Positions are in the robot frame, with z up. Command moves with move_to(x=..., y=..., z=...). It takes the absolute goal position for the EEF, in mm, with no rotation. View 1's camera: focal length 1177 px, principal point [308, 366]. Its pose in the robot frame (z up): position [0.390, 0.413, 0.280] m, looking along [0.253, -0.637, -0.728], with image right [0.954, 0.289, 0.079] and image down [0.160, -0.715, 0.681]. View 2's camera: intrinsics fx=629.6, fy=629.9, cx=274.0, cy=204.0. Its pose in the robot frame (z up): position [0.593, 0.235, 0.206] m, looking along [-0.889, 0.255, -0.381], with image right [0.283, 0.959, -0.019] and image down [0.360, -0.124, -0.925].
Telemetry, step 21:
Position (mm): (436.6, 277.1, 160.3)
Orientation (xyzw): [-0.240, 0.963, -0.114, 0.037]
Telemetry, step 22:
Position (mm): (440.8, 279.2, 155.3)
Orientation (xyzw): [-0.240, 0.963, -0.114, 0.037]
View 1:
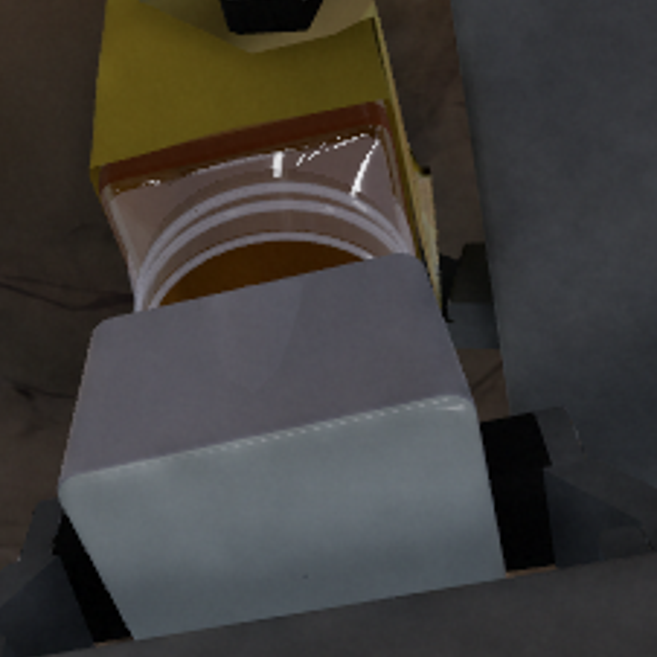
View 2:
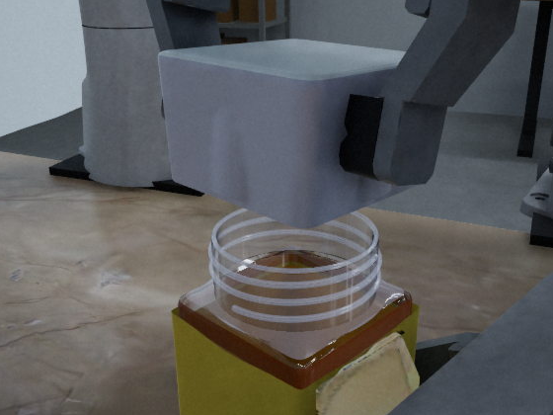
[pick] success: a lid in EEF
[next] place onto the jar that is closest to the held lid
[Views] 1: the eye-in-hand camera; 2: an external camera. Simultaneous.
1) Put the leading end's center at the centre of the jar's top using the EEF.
move_to(x=440.5, y=278.6, z=140.1)
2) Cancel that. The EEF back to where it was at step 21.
move_to(x=436.6, y=277.1, z=160.3)
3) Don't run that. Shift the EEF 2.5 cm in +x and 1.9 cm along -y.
move_to(x=465.8, y=260.2, z=155.3)
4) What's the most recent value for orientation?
[-0.240, 0.963, -0.114, 0.037]
